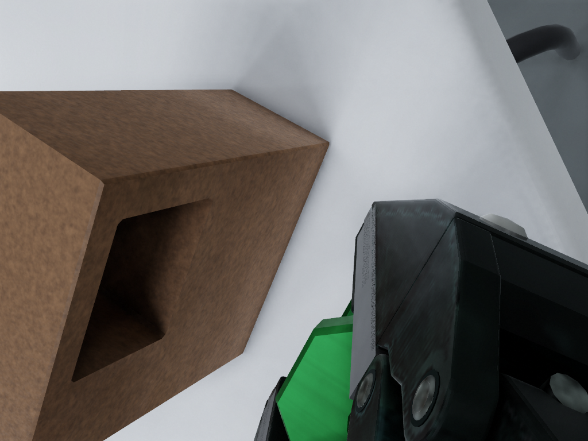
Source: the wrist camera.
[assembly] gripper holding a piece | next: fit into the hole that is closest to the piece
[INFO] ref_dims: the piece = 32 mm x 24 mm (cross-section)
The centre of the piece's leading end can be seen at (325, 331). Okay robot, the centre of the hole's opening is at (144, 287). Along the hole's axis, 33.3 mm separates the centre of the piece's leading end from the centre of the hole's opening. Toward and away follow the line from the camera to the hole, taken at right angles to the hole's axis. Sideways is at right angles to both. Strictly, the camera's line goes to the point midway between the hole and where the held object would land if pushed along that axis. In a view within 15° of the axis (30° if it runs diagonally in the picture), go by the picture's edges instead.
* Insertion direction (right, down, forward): [-0.80, -0.48, 0.35]
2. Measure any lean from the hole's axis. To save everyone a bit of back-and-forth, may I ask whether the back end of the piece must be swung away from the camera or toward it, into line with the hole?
Toward
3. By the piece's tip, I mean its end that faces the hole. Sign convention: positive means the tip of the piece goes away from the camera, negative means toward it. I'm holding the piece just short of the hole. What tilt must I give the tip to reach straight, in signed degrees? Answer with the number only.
7
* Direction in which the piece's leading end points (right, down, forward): [-0.81, -0.53, 0.24]
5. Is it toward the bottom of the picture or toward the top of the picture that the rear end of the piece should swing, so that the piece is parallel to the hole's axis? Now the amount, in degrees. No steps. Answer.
1° up
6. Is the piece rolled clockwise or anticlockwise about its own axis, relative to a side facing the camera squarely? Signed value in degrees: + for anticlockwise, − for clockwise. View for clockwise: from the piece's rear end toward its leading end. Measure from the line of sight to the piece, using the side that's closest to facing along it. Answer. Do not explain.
+34
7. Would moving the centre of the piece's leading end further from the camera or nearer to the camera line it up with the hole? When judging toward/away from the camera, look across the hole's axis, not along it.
Further
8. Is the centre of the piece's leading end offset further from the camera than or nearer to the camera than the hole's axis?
Nearer
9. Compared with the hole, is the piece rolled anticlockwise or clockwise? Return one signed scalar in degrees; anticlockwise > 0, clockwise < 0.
+4
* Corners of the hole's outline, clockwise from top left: (119, 220), (214, 196), (164, 337), (70, 384)
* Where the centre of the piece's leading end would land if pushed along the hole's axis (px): (168, 227)
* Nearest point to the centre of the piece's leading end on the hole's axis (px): (293, 394)
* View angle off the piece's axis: 83°
